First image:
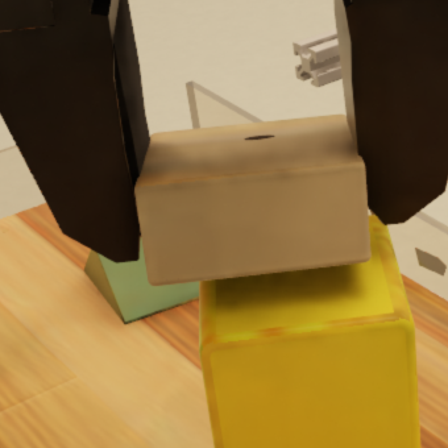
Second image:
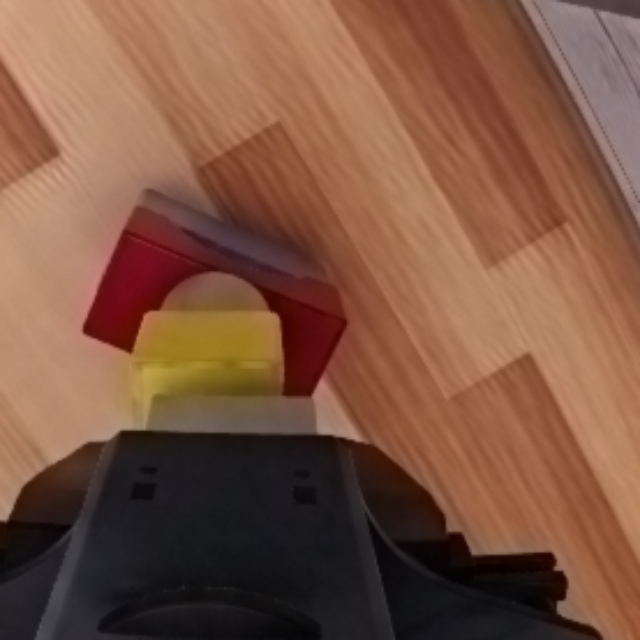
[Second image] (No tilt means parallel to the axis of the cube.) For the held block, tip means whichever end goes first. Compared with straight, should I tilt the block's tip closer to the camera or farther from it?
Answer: Farther from the camera.
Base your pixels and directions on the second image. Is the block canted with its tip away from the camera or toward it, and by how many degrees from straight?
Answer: Tip toward the camera, 11°
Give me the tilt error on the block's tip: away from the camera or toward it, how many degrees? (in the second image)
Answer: Toward the camera, 11°
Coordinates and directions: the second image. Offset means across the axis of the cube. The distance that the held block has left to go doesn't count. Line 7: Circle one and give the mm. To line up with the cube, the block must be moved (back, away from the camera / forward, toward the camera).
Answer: Forward, toward the camera, 3 mm
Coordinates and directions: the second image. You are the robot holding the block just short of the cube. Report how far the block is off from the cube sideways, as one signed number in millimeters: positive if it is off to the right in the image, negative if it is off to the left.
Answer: +5 mm
